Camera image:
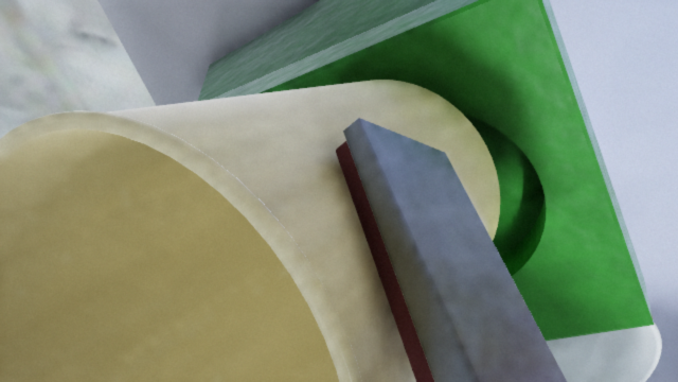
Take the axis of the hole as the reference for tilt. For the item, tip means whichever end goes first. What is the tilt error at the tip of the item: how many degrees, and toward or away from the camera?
11° away from the camera
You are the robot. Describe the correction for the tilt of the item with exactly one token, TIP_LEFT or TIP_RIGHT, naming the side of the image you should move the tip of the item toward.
TIP_LEFT
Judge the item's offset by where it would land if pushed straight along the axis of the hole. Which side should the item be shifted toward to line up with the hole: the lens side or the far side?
the far side
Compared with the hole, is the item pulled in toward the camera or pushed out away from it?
Pulled in
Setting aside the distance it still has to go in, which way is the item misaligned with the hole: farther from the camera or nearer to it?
Nearer
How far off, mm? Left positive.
14 mm
